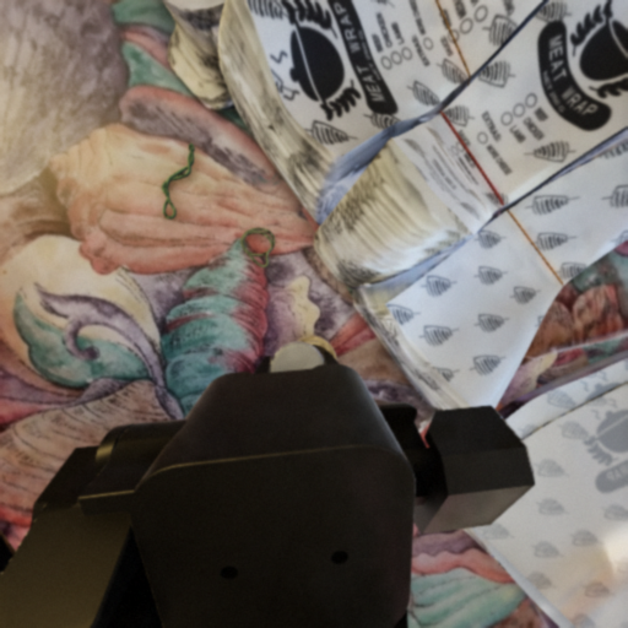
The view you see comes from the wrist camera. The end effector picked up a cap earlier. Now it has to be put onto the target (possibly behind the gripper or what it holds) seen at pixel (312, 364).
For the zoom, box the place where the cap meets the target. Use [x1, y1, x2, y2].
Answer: [210, 290, 340, 420]
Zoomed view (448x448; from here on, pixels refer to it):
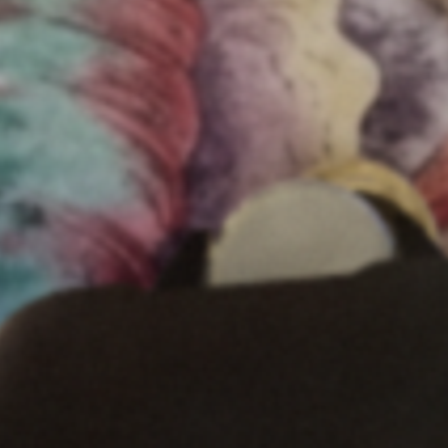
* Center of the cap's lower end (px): (304, 269)
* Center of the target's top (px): (354, 257)
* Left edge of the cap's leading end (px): (211, 270)
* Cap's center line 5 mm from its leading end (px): (304, 276)
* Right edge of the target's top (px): (432, 256)
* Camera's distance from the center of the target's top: 17.8 cm
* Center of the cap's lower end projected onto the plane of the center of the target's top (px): (304, 266)
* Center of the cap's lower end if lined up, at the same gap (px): (355, 260)
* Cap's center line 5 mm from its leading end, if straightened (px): (303, 276)
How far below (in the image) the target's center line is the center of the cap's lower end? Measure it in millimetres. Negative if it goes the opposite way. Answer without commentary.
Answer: 2
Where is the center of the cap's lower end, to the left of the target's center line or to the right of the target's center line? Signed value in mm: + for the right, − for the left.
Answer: -11
